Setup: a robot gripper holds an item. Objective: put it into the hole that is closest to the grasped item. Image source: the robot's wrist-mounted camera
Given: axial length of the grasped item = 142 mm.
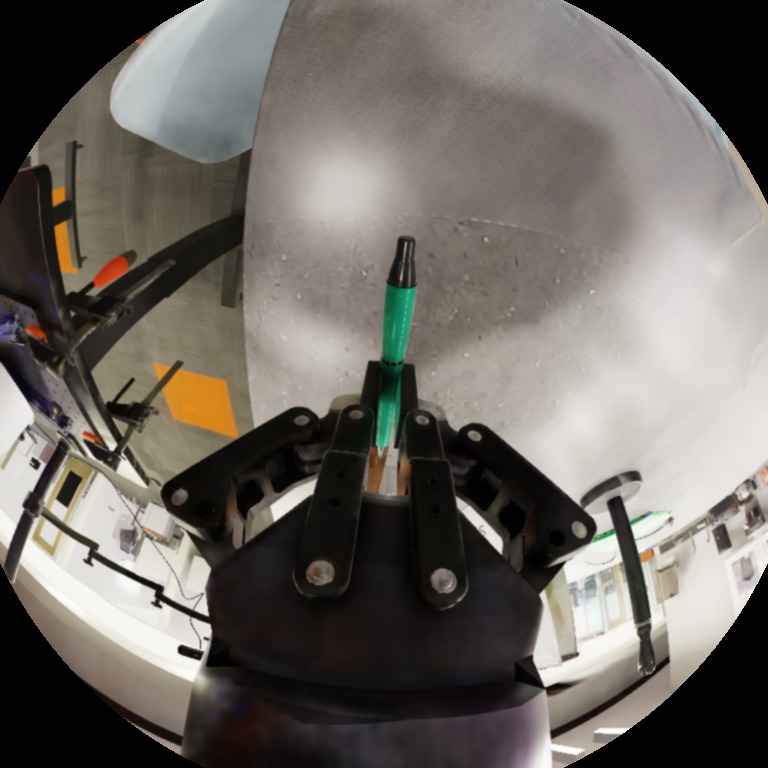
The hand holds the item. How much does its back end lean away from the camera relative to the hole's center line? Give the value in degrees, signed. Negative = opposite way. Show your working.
Leading end at [379, 458]
50 mm back along its center line: [385, 411]
If it were straight, that would be at [388, 409]
The difference has a component of 2.3 px toward the camera
At about 1.37 px/mm, that's 2.3 / 1.37 = 1.7 mm
Its back end leans asin(1.7 / 50) = 2° that way, so its leading end points away from the camera
So: -2

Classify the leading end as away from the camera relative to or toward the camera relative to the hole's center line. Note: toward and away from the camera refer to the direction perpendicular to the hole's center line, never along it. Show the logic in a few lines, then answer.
Leading end at [379, 458], hole at [369, 461]
Gap along the axis ≈ 0.3 mm
Pushed straight in, it lands at [379, 459]
Its miss has a component of 3.7 px away from the camera
Scale that way ≈ 1.25 px/mm
Offset = 3.7 / 1.25 = 3.0 mm
So: away

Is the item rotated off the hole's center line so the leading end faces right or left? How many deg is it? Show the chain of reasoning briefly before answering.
Leading end at [379, 458]
50 mm back along its center line: [385, 411]
If it were straight, that would be at [388, 409]
The difference has a component of 2.8 px left
At about 1.86 px/mm, that's 2.8 / 1.86 = 1.5 mm
Its back end leans asin(1.5 / 50) = 2° that way, so its leading end points right
So: right, 2°

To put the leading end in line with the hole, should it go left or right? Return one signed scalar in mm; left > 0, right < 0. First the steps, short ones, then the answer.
Leading end at [379, 458], hole at [369, 461]
Gap along the axis ≈ 0.3 mm
Pushed straight in, it lands at [379, 459]
Its miss has a component of 9.7 px right
Scale that way ≈ 1.5 px/mm
Offset = 9.7 / 1.5 = 6.5 mm
So: 6.5

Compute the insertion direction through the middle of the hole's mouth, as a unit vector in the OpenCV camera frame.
[-0.11, 0.73, 0.68]

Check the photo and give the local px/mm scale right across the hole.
1.5

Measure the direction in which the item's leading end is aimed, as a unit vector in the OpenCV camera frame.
[-0.08, 0.71, 0.70]

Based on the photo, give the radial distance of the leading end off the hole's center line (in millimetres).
7.1 mm

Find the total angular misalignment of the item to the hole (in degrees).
3°
